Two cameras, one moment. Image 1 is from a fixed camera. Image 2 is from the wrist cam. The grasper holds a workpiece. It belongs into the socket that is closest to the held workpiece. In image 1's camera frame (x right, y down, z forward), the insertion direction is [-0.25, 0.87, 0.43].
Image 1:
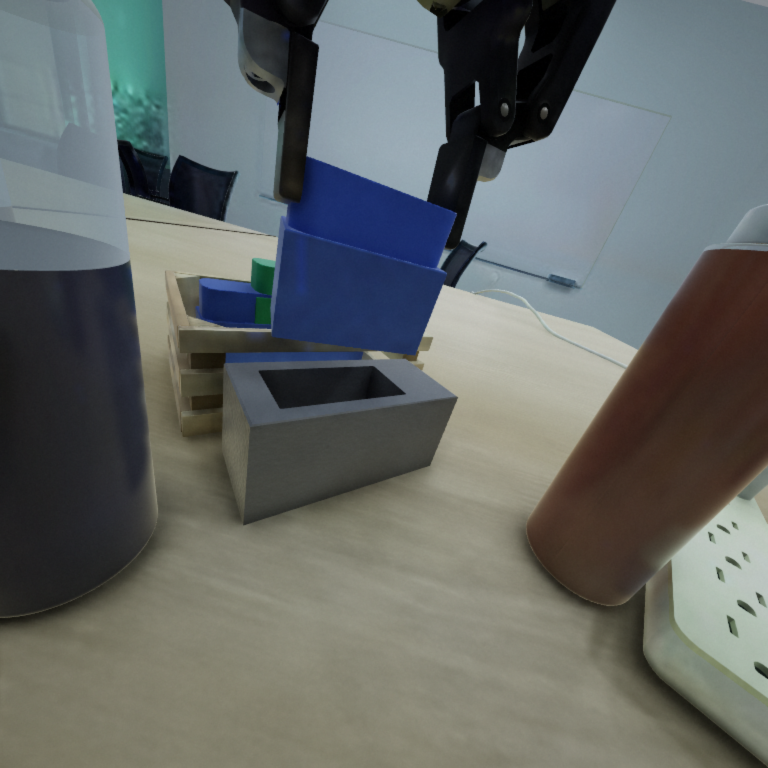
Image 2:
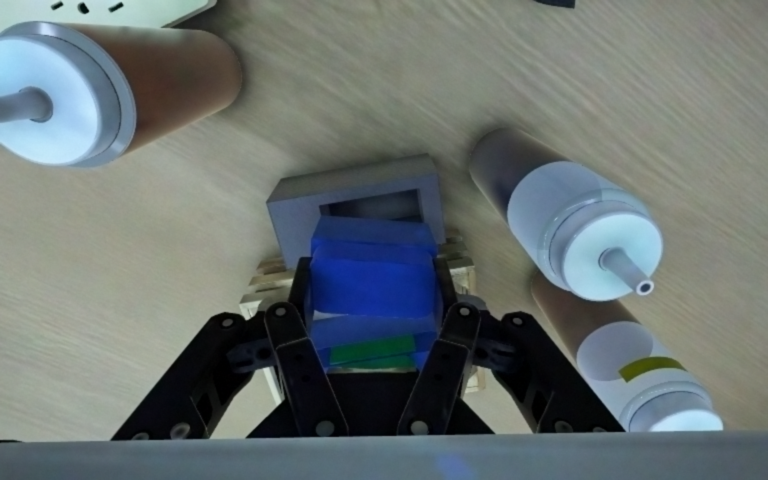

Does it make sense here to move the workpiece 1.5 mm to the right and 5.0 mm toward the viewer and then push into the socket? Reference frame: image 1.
Not yet. Swing the workpiece's back end 2° to the left and 5° away from the viewer, pivoting on its leading end. Roll it 15° anticlockwise, as seen from its back end. Then make that move, and push it straight in.
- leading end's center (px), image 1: x=343, y=331
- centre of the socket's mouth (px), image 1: x=336, y=383
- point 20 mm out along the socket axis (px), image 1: x=344, y=344
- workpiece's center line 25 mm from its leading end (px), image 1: x=357, y=276
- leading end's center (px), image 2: x=373, y=244
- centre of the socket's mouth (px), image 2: x=373, y=220
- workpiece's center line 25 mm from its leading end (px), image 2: x=372, y=261
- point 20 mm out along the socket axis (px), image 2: x=373, y=233
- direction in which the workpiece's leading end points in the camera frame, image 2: [-0.02, -0.35, 0.94]
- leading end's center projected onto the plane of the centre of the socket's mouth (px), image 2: x=372, y=227
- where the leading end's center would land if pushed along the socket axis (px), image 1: x=334, y=377
